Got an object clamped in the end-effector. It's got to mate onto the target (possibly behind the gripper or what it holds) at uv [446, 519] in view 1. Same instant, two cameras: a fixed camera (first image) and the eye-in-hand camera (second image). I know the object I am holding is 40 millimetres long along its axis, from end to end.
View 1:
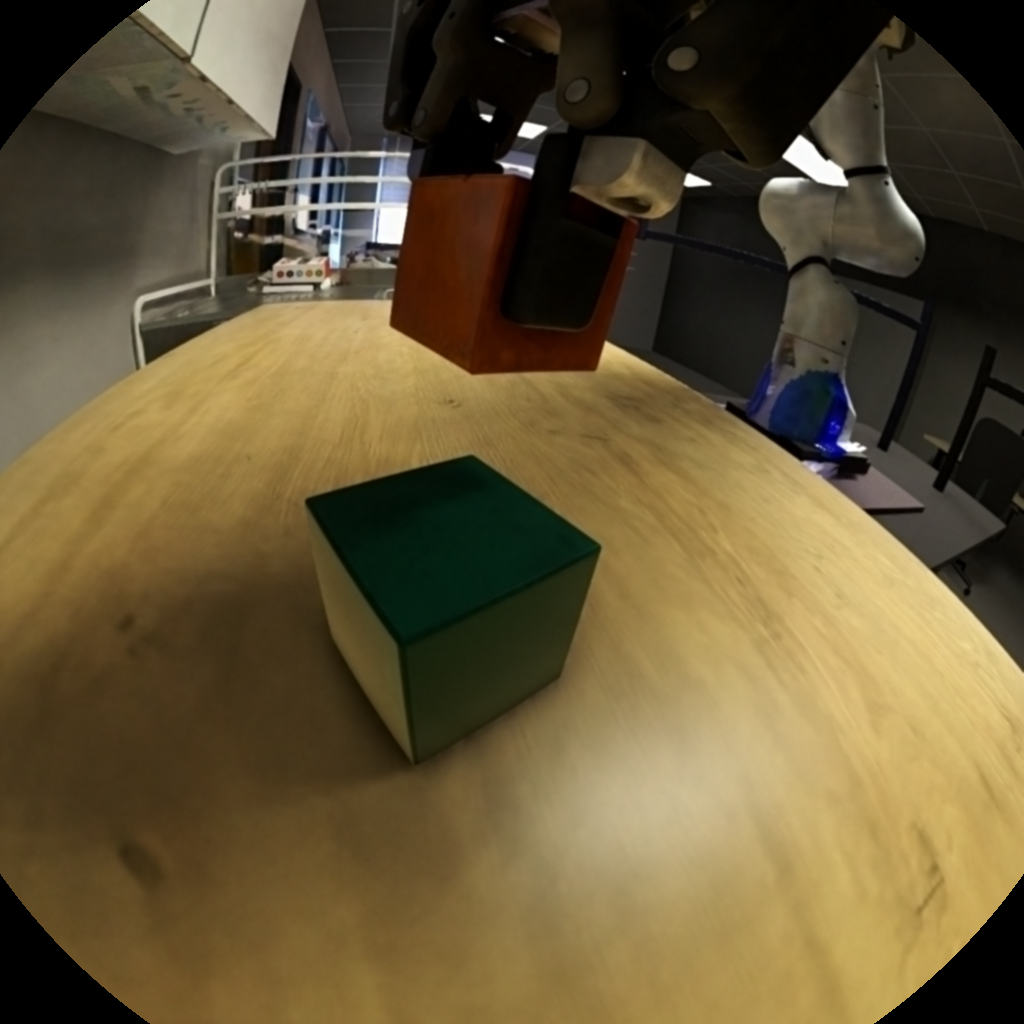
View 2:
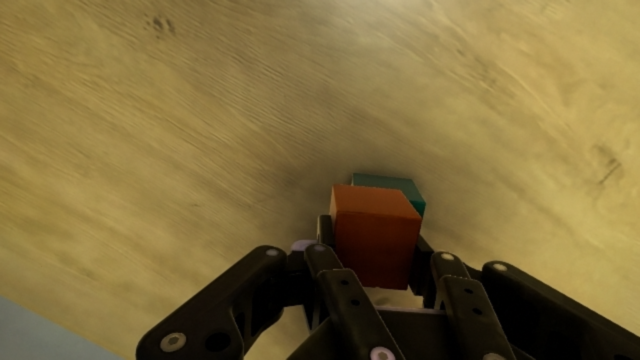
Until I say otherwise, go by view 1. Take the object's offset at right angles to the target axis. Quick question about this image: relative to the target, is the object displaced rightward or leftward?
It's displaced rightward.
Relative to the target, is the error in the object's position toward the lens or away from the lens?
Away from the lens
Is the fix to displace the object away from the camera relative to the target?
No
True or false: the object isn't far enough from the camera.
False
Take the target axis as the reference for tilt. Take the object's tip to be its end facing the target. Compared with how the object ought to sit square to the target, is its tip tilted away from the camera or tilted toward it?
Away from the camera
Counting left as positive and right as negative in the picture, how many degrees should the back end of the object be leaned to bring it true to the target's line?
5°
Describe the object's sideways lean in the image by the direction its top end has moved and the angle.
Right, 5°
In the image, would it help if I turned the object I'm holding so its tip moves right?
Yes
